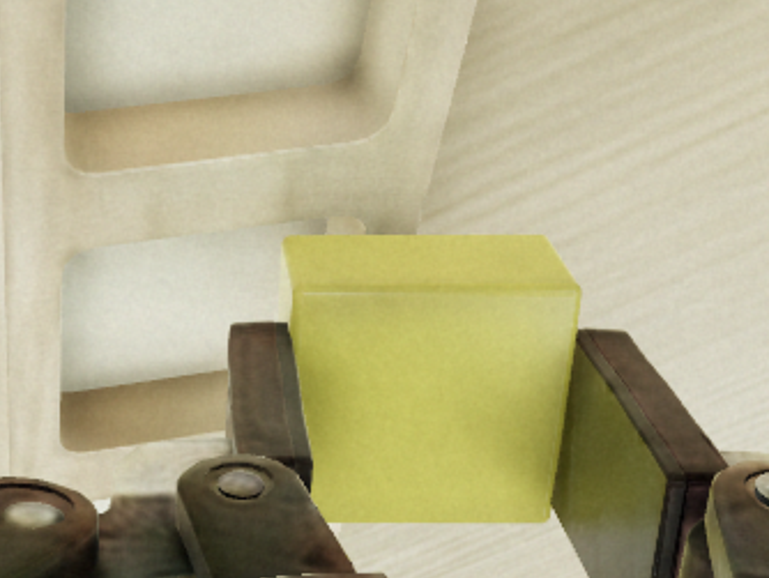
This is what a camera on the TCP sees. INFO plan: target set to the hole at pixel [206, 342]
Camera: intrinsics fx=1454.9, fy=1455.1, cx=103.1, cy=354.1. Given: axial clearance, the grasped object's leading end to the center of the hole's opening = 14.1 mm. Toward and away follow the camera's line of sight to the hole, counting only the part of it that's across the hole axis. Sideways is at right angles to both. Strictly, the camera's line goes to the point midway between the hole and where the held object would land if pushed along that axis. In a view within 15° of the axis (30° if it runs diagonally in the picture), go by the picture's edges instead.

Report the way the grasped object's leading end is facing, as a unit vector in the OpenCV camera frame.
[0.03, -0.44, 0.90]
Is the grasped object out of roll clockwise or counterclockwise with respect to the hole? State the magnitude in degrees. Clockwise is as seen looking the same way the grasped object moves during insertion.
Counterclockwise, 1°
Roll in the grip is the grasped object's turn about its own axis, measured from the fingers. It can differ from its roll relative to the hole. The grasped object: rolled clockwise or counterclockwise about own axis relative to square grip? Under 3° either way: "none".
none
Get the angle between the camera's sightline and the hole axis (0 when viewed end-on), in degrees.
50°
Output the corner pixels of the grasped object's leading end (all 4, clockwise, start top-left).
x=280, y=232, x=548, y=231, x=519, y=456, x=271, y=456
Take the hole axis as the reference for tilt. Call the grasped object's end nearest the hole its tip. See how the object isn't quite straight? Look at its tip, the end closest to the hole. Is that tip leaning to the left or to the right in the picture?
Right
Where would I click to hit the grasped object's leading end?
x=404, y=348
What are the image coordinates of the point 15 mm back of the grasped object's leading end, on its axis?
x=424, y=405
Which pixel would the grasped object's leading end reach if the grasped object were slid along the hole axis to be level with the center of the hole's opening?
x=365, y=271
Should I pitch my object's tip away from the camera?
No.
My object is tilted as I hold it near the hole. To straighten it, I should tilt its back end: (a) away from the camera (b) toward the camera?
a
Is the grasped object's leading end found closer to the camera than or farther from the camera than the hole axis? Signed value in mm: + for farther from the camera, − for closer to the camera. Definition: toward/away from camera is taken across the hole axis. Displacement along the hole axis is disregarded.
0
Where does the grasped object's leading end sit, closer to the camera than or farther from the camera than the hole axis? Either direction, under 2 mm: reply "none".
none
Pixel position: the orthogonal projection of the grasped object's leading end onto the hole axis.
x=236, y=421
